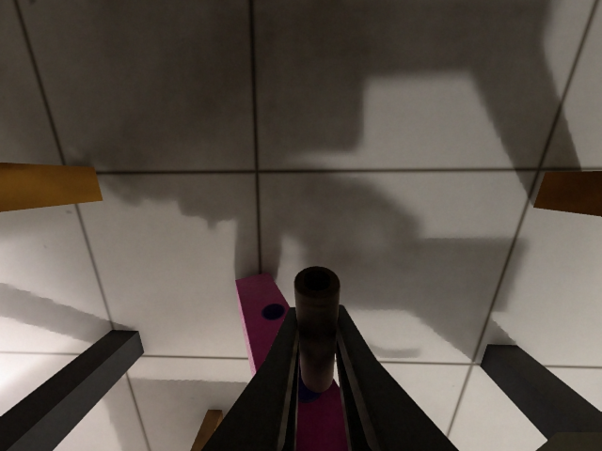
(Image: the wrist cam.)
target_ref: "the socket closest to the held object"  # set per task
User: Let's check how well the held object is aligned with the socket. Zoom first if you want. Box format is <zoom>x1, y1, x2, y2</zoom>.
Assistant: <zoom>200, 241, 410, 451</zoom>
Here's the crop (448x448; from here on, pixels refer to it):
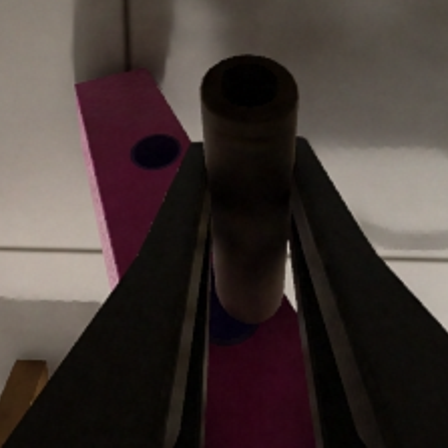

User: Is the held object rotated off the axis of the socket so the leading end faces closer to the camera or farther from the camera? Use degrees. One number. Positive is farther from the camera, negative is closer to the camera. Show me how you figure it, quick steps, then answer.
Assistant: If it were straight, the held object would be seen about 36° from end-on
It's seen about 23° from end-on
Its rear end leans 36 - 23 = 13° closer to the camera, so its leading end points farther from the camera
=> 13

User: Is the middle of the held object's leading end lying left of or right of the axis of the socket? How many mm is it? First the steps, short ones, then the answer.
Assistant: Leading end at (249, 282), socket at (225, 299)
Gap along the axis ≈ 8.1 mm
Pushed straight in, it lands at (249, 303)
Its miss has a component of 24.1 px right
Scale that way ≈ 3.47 px/mm
Offset = 24.1 / 3.47 = 6.9 mm
=> right, 6.9 mm

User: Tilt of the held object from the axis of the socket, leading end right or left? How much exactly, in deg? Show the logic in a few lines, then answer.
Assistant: Leading end at (249, 282)
50 mm back along its center line: (249, 167)
If it were straight, that would be at (251, 130)
The difference has a component of 3.7 px left
At about 4.25 px/mm, that's 3.7 / 4.25 = 0.9 mm
Its rear end leans asin(0.9 / 50) = 1° that way, so its leading end points right
=> right, 1°
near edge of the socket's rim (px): (224, 339)
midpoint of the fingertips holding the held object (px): (247, 154)
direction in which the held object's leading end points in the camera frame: [0.04, 0.89, 0.46]
